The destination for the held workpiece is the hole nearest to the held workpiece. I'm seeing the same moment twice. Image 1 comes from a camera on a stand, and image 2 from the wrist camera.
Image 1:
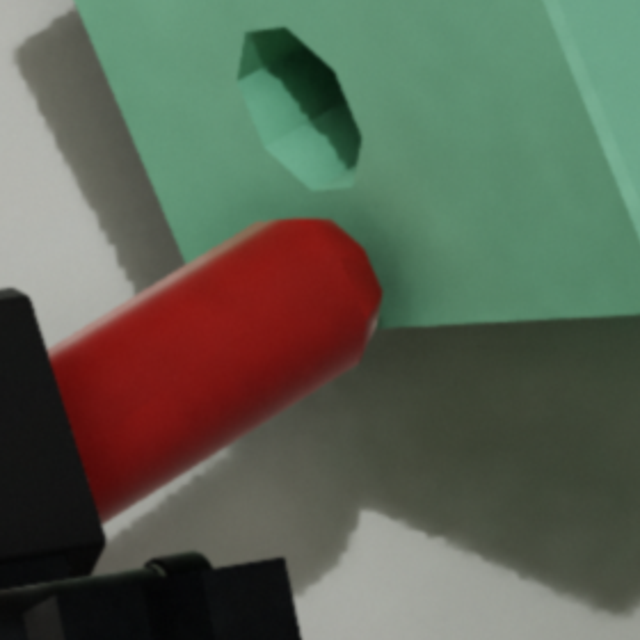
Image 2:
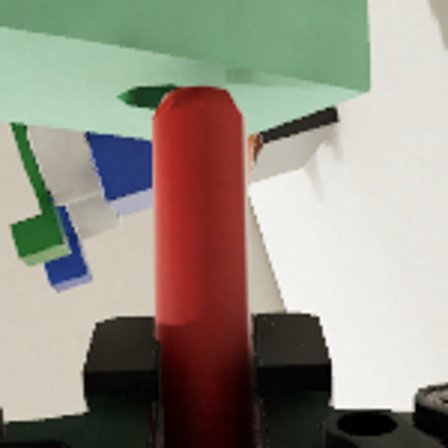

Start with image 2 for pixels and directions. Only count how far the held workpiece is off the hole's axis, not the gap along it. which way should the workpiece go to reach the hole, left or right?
left
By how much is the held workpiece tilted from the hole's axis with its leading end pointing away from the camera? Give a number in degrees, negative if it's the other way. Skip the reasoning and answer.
1
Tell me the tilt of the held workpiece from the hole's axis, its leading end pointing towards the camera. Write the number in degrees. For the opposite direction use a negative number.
-1
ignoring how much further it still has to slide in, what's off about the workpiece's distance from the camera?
it's too close
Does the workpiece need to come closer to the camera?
No.
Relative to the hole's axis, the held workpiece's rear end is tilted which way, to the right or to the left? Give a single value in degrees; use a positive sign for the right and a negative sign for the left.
1
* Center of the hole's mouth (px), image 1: [298, 109]
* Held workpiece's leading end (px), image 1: [343, 270]
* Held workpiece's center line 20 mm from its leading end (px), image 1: [101, 420]
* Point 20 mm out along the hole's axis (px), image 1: [53, 249]
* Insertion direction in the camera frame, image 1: [0.76, -0.45, 0.47]
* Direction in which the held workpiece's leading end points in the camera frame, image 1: [0.75, -0.47, 0.46]
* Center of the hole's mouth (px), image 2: [164, 97]
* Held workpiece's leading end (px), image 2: [198, 94]
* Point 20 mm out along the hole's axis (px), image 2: [163, 259]
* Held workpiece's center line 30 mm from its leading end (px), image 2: [204, 358]
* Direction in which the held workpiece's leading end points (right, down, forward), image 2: [-0.03, -1.00, 0.10]
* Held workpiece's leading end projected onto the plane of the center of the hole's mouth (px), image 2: [198, 75]
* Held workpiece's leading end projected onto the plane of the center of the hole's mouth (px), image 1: [369, 254]
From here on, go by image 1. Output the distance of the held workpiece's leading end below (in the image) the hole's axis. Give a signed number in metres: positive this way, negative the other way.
0.010
